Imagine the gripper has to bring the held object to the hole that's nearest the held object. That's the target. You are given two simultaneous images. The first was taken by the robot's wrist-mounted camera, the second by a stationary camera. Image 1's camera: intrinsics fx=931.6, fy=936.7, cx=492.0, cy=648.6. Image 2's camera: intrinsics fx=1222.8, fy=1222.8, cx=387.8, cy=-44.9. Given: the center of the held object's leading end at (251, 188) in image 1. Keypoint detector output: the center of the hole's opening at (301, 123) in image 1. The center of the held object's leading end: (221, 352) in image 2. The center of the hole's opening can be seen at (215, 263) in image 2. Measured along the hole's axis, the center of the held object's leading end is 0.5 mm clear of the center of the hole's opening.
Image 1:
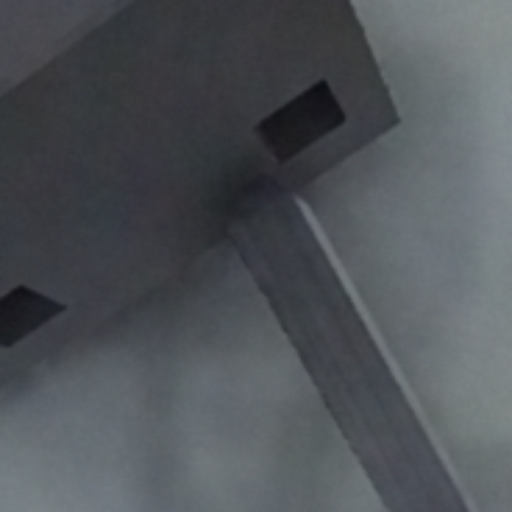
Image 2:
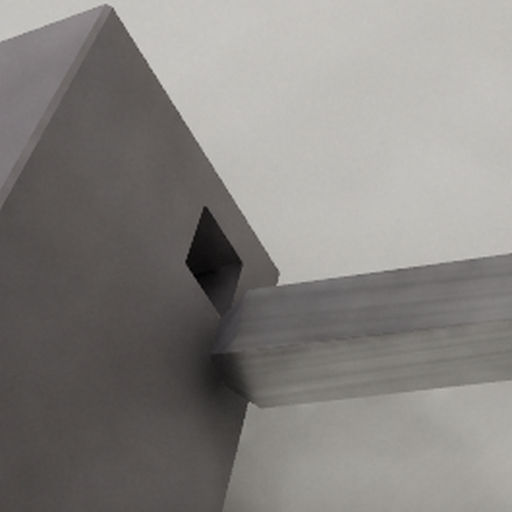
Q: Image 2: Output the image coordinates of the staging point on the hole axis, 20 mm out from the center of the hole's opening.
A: (375, 217)
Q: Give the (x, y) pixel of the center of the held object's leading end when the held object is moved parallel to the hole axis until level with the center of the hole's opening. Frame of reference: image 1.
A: (249, 184)
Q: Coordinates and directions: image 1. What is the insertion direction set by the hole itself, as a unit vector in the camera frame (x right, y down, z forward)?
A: [-0.49, -0.87, -0.02]
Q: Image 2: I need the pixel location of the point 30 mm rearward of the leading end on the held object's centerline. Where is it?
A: (491, 318)
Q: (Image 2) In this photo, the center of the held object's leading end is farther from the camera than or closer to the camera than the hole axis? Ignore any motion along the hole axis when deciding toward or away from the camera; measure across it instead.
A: closer
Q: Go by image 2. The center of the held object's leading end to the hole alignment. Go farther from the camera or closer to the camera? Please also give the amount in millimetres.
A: farther, 4.0 mm
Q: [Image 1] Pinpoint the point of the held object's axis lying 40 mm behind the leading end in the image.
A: (418, 482)
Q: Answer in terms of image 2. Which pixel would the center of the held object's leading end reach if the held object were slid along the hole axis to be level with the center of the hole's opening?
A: (217, 353)
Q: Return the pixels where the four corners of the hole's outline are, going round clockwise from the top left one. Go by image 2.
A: (204, 203), (243, 263), (226, 324), (184, 262)
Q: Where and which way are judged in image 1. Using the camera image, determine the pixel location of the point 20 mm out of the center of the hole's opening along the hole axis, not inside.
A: (387, 278)
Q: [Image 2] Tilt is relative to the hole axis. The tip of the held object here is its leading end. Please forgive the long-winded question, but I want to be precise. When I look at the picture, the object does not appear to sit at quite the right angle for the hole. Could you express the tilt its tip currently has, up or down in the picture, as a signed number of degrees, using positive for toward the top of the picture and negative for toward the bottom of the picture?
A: +7°
